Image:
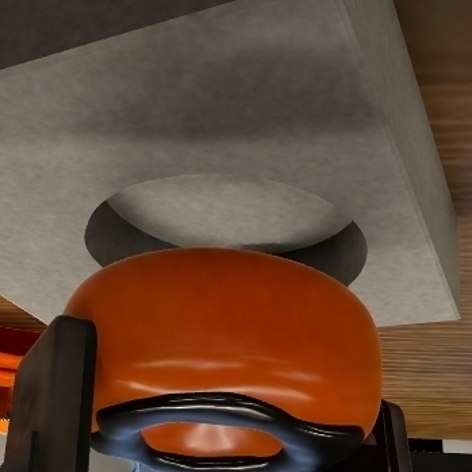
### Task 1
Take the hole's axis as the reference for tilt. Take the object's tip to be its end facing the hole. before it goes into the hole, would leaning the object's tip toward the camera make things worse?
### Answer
no
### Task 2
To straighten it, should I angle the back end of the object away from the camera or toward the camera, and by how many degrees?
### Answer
Away from the camera, 2 degrees
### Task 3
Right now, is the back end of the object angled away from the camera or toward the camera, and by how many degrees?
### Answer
Toward the camera, 2 degrees
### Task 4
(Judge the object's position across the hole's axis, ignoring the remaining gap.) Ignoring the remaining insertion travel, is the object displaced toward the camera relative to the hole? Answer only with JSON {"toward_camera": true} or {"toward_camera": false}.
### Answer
{"toward_camera": true}
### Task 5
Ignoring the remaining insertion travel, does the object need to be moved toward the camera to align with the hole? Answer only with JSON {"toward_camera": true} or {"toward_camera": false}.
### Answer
{"toward_camera": false}
